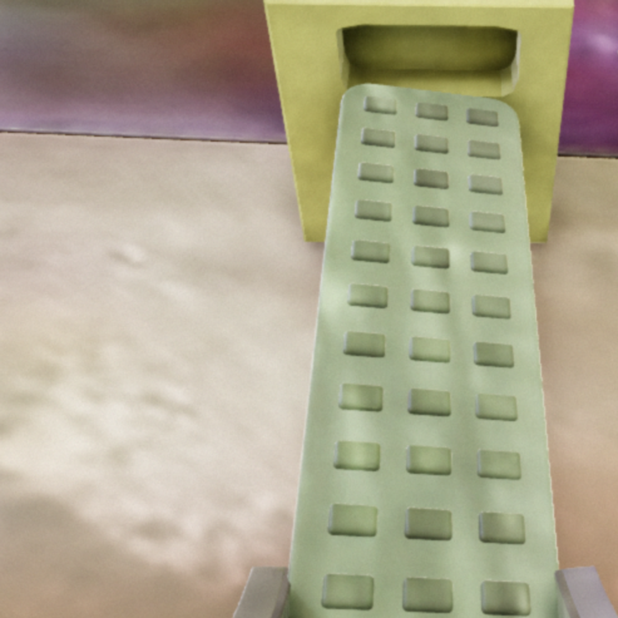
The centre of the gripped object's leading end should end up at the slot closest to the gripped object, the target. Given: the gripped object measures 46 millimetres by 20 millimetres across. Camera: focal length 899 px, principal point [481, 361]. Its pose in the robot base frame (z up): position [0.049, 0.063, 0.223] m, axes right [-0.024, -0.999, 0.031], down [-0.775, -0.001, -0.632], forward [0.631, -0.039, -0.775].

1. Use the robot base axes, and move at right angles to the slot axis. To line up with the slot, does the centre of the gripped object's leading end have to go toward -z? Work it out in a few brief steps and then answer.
Move to the right ≈ 0.1 mm, along [0.00, -1.00, -0.03]
Move further from the camera ≈ -14.6 mm, along [0.00, 0.03, -1.00]
z: 0.1 × -0.03 + -14.6 × -1.0 = 14.6 mm
Final answer: no
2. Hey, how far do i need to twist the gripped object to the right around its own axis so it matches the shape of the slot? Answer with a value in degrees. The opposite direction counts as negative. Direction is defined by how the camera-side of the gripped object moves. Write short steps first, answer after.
Across its leading end, its midline runs from [354, 107] to [500, 125]
Matched to the slot, that would run from [354, 116] to [501, 117]
So it's rolled about 8° to the right
Final answer: -8
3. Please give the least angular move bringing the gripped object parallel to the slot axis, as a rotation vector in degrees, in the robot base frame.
[0, 1, 0]
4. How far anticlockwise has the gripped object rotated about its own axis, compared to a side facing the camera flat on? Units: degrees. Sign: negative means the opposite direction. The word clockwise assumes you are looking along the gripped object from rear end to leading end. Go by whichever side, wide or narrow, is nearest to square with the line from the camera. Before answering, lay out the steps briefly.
Across its leading end, its midline runs from [354, 107] to [500, 125]
Square to the camera, that would run from [354, 114] to [501, 118]
So it's rolled about 6° clockwise
Final answer: -6
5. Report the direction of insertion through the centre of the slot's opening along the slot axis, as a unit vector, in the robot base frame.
[1.00, 0.00, 0.00]
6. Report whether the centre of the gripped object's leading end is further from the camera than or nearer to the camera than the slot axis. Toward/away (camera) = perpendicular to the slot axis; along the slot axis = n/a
further
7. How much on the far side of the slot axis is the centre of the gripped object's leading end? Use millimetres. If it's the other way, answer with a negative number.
14.6
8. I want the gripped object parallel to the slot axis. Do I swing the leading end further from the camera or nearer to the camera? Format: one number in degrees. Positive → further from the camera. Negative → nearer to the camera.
1
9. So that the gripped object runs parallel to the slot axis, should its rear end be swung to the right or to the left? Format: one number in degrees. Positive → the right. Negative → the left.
0
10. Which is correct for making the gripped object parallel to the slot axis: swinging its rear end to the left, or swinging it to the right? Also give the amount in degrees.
0°
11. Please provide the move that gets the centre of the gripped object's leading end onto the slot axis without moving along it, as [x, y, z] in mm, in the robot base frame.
[0.0, -0.5, 14.5]
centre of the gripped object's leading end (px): [428, 116]
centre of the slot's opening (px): [429, 61]
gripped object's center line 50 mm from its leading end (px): [426, 247]
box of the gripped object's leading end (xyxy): [354, 81, 503, 149]
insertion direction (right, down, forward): [-0.02, -0.78, 0.63]
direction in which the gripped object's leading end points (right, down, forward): [-0.03, -0.78, 0.62]
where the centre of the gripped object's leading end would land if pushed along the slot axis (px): [428, 109]
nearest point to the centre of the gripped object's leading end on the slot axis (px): [429, 68]
